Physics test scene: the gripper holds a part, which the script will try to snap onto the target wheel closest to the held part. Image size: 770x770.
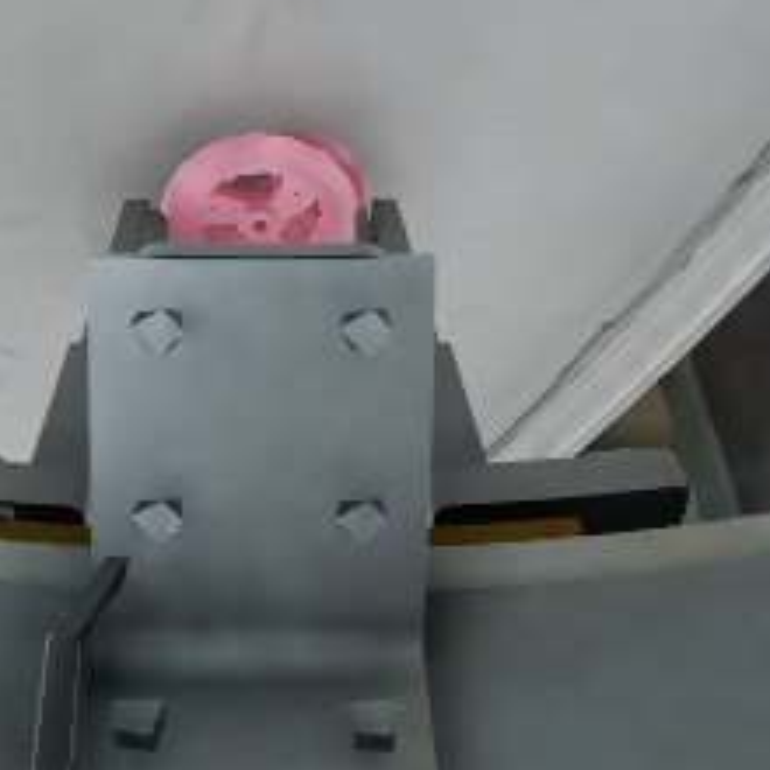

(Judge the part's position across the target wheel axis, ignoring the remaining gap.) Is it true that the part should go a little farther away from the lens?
Yes
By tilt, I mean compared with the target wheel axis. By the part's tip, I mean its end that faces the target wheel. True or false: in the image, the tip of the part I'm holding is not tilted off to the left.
True
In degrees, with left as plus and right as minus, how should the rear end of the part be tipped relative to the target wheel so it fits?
-3°
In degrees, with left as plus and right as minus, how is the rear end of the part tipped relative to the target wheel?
+3°
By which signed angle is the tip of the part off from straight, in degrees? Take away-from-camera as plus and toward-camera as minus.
+11°
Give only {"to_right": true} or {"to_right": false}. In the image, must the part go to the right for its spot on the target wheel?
{"to_right": true}
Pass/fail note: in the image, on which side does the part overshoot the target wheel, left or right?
Left
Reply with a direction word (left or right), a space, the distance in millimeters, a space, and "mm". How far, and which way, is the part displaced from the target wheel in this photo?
left 2 mm
